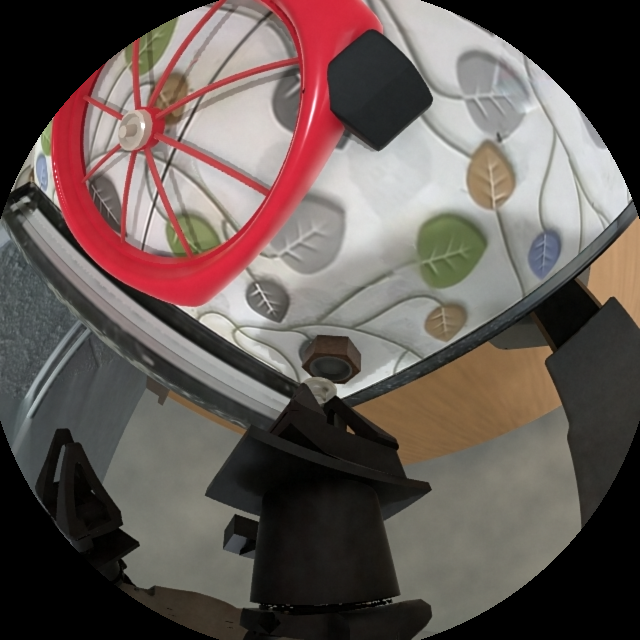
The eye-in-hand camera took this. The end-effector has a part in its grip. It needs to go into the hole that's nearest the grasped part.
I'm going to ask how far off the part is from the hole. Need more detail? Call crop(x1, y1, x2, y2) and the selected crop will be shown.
crop(290, 330, 390, 430)
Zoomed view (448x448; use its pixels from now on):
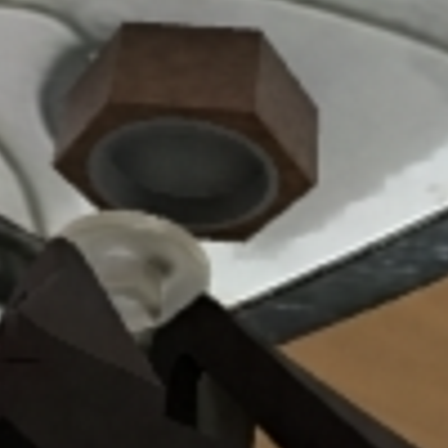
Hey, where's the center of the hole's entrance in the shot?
(182, 178)
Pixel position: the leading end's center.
(130, 262)
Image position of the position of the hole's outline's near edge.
(191, 126)
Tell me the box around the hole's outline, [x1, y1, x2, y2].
[97, 125, 268, 225]
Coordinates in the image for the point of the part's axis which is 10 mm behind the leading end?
(122, 304)
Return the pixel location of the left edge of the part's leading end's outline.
(50, 249)
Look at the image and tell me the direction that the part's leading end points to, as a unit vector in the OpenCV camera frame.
[0.14, -0.54, 0.83]
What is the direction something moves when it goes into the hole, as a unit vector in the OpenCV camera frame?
[0.13, -0.67, 0.73]
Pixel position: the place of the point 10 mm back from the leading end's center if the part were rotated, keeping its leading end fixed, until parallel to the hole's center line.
(123, 309)
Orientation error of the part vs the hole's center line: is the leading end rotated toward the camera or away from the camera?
away
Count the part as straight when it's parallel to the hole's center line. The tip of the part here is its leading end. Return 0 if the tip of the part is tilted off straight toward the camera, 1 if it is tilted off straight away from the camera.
1
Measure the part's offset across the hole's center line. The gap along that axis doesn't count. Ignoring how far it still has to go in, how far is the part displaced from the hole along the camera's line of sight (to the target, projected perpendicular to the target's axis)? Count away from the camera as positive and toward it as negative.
+12.3 mm
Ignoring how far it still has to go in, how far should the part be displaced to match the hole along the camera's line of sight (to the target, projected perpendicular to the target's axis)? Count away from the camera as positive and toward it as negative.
-12.3 mm
